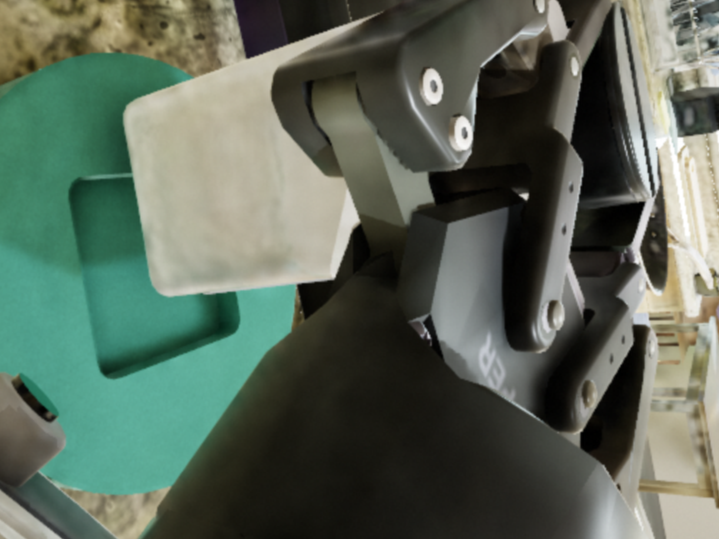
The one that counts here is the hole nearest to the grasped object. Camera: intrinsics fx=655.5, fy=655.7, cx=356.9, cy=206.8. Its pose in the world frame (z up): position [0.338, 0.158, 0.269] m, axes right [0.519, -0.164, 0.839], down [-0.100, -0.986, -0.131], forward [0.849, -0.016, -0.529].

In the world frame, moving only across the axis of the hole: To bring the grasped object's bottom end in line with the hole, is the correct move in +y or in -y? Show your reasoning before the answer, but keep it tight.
Move down in the image ≈ 25.0 mm, along [-0.01, -1.00, 0.00]
Move away from the camera ≈ -15.3 mm, along [1.00, -0.01, 0.00]
y: 25.0 × -1.0 + -15.3 × -0.01 = -24.8 mm
Final answer: -y

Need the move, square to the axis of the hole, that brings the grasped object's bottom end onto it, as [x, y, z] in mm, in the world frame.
[-15.4, -24.9, 0.0]

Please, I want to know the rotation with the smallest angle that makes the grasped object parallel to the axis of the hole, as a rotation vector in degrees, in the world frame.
[1, -1, 0]

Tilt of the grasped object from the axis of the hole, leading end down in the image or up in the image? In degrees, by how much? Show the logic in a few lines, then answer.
Leading end at [204, 194]
50 mm back along its center line: [301, 173]
If it were straight, that would be at [300, 175]
The difference has a component of 2.8 px up in the image
At about 2.7 px/mm, that's 2.8 / 2.7 = 1.0 mm
Its rear end leans asin(1.0 / 50) = 1° that way, so its leading end points down in the image
Final answer: down, 1°

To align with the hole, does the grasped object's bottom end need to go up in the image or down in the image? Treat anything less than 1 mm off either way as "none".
down

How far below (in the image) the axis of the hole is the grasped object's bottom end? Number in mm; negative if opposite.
-25.0

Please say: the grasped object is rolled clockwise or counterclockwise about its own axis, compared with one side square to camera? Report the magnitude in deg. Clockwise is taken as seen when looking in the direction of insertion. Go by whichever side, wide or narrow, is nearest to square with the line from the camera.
clockwise, 5°

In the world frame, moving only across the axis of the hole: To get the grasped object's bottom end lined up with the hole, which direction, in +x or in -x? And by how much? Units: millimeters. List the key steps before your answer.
Move down in the image ≈ 25.0 mm, along [-0.01, -1.00, 0.00]
Move away from the camera ≈ -15.3 mm, along [1.00, -0.01, 0.00]
x: 25.0 × -0.01 + -15.3 × 1.0 = -15.6 mm
Final answer: -x, 15.6 mm

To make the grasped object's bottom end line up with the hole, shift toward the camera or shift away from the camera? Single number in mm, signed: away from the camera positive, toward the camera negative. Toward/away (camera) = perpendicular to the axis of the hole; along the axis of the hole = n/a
-15.3

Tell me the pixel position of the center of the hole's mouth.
[164, 263]

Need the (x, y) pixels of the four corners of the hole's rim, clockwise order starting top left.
[64, 177], [215, 167], [242, 331], [100, 386]

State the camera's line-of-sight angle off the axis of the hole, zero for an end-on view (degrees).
41°

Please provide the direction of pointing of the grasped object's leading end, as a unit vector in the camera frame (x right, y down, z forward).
[-0.84, 0.15, 0.52]

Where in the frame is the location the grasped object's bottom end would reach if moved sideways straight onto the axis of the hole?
[186, 261]

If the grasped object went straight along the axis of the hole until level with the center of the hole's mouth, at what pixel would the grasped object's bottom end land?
[183, 199]
